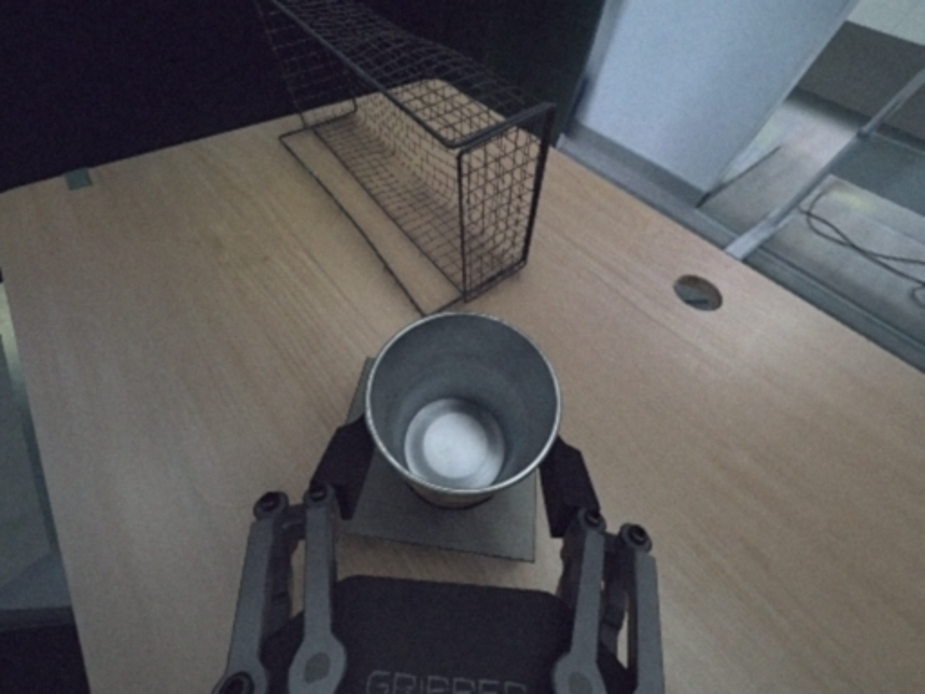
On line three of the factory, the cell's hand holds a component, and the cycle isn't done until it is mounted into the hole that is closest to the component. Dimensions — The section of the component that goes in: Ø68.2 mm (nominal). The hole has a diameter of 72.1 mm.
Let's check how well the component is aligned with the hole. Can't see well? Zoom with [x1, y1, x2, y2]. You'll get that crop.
[300, 370, 530, 600]
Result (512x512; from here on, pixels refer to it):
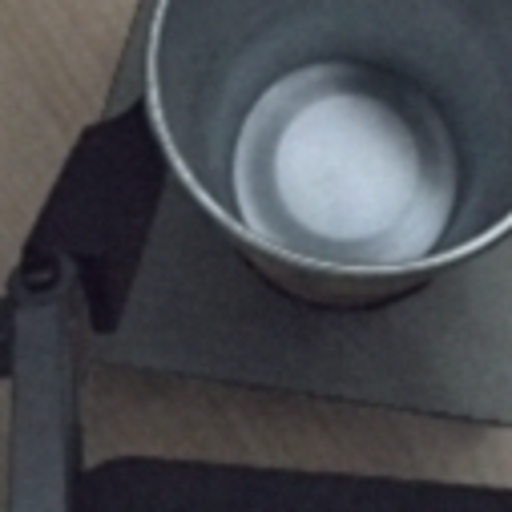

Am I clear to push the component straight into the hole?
Yes. It's lined up and straight, so guide it straight in.
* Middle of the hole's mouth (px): [347, 167]
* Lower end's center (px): [346, 166]
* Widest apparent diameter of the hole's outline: 266 px
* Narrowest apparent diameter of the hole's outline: 261 px
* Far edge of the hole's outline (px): [367, 48]
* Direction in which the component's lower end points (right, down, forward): [-0.06, 0.52, 0.85]
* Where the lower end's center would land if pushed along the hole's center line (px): [346, 169]
